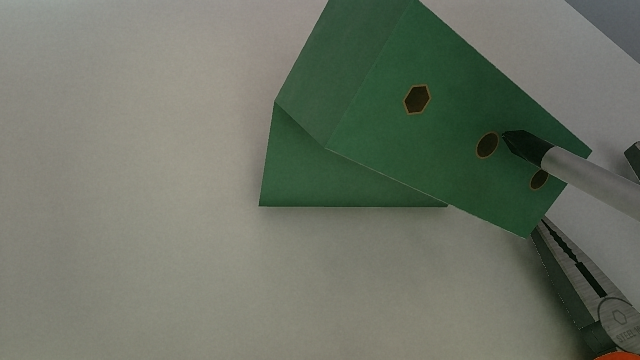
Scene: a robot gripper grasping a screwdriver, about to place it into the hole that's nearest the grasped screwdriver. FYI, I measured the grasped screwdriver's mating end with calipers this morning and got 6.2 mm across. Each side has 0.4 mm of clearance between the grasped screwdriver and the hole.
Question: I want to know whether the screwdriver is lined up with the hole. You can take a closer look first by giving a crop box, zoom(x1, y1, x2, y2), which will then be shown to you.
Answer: zoom(410, 60, 560, 210)
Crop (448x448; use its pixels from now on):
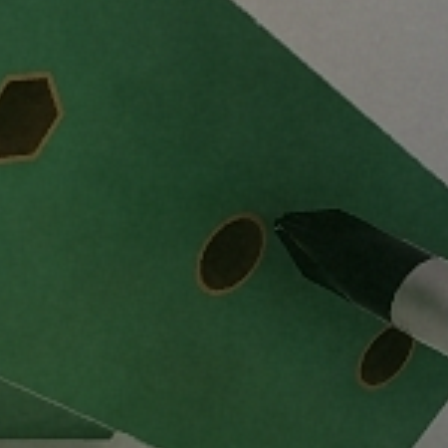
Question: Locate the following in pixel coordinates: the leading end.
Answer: (281, 223)
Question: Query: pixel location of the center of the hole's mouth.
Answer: (231, 254)
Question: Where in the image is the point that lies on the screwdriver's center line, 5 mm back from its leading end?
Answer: (326, 246)
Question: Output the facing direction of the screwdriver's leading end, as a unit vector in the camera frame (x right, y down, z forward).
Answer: [-0.40, -0.47, 0.79]
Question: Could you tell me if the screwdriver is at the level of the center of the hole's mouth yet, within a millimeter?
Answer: No
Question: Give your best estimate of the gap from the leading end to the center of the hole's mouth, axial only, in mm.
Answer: 3
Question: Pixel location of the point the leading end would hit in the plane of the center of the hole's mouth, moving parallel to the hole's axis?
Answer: (256, 210)
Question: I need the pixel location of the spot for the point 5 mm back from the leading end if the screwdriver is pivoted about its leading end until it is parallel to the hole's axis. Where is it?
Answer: (327, 245)
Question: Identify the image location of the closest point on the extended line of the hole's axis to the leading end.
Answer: (255, 268)
